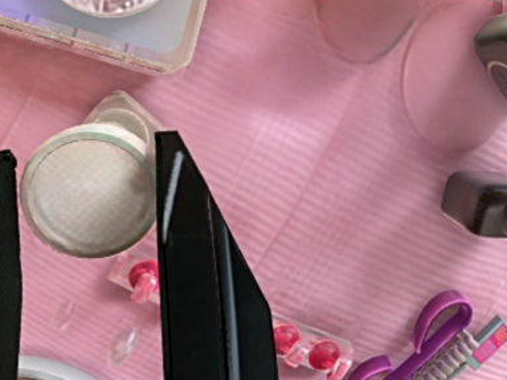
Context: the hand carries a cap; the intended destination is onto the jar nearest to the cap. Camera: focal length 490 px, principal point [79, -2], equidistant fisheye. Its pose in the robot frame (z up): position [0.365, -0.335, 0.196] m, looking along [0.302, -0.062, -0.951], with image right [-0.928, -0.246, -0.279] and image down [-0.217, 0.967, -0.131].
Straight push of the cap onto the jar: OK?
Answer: No. Tilt the cap's tail end 5° to the left and 2° toward the top of the picture, pivoting on its leading end. Shift the cap 12.6 mm to the left and 1.5 mm toward the bottom of the picture. Then slide it straight on.

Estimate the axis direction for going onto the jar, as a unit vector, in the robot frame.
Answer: [0.00, 0.00, -1.00]

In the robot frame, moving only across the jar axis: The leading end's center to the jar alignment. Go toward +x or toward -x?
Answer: +x

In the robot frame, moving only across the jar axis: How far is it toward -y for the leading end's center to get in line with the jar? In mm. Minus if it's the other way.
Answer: -4.7

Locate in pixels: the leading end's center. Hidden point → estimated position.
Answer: [94, 189]

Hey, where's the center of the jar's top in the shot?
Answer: [113, 141]

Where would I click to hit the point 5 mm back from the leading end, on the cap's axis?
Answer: [90, 195]

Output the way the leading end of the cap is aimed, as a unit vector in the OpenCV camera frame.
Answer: [0.19, 0.09, 0.98]

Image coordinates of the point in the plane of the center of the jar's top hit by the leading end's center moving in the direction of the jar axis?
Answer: [146, 138]
